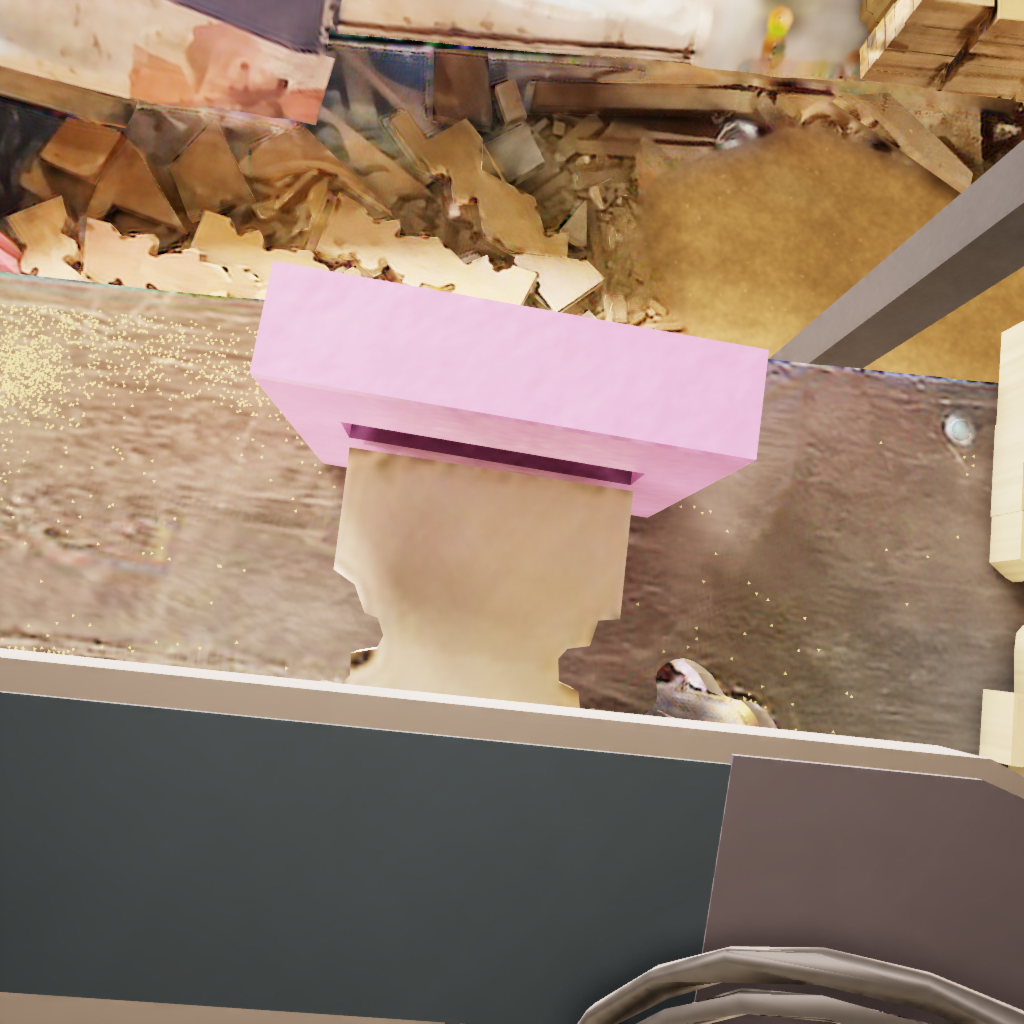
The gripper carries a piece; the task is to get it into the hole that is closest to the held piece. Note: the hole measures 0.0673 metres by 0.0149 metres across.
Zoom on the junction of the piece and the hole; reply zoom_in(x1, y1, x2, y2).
zoom_in(170, 340, 740, 910)
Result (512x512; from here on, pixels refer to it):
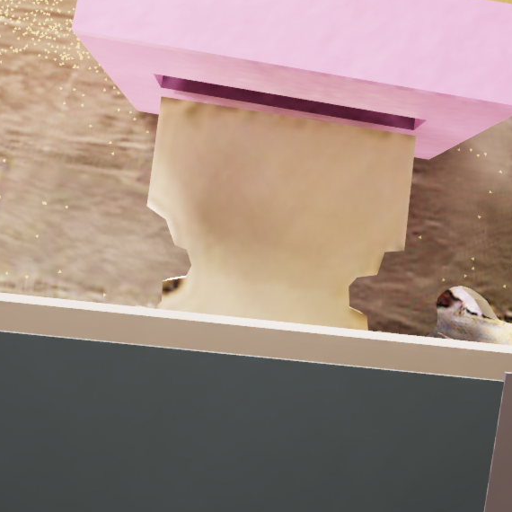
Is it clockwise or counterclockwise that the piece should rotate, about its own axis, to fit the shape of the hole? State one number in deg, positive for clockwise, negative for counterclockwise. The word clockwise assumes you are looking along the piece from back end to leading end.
-0.4
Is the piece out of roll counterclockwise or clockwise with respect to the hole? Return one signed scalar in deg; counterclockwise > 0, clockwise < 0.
-0.4
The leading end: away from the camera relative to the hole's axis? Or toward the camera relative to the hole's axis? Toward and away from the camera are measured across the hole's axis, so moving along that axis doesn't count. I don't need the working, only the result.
Away
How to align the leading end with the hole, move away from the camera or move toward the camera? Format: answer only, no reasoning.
Toward
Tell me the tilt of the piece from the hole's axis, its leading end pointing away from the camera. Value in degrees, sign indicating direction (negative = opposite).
+0.7
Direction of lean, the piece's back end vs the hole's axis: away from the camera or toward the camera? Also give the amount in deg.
Toward, 0.7°
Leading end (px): (288, 119)
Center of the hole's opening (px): (289, 103)
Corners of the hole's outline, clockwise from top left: (153, 73), (426, 120), (413, 130), (160, 87)
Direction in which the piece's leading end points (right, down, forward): [0.14, -0.98, 0.16]
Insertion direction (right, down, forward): [0.15, -0.98, 0.14]
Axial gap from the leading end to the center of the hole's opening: 3.4 mm
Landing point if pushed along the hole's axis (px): (290, 106)
